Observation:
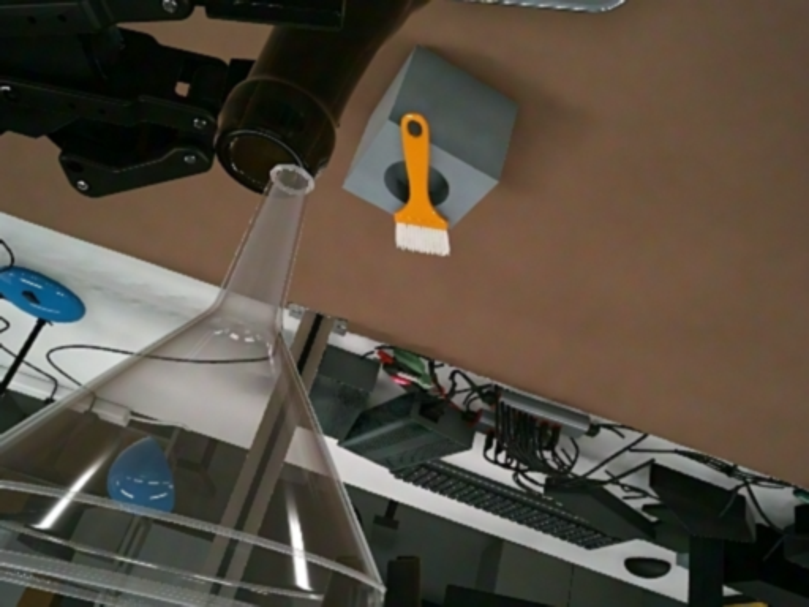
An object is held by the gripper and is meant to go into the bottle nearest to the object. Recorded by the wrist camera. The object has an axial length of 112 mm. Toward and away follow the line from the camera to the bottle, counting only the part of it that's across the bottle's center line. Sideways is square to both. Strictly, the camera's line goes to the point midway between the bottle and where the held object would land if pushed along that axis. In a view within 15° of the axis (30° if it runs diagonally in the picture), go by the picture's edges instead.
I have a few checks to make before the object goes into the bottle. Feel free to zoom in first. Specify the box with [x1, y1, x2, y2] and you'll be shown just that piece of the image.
[160, 50, 380, 270]
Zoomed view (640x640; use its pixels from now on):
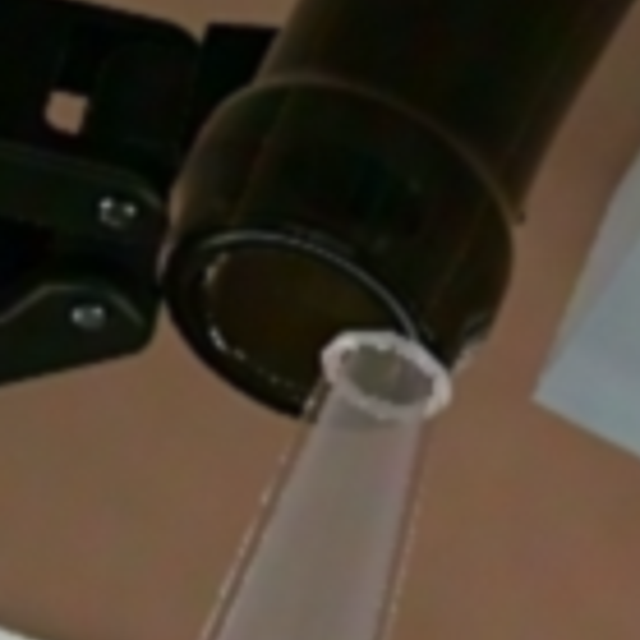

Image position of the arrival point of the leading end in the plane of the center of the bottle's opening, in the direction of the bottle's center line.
(394, 357)

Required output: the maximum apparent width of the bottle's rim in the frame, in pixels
218 px

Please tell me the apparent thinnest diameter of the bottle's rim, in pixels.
125 px

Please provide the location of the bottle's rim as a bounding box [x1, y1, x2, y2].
[199, 253, 400, 405]

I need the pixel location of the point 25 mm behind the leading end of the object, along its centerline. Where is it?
(314, 586)

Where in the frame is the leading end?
(388, 369)

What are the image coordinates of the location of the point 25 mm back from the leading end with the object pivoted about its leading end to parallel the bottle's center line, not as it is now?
(293, 576)

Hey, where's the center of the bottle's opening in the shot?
(299, 332)

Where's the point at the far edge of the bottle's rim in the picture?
(275, 387)

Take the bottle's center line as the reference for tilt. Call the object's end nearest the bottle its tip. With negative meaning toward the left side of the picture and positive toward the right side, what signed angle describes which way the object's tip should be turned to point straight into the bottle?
+5°

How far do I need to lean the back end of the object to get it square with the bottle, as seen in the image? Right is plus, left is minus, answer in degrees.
-5°

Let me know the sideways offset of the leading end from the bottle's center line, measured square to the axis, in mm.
10 mm
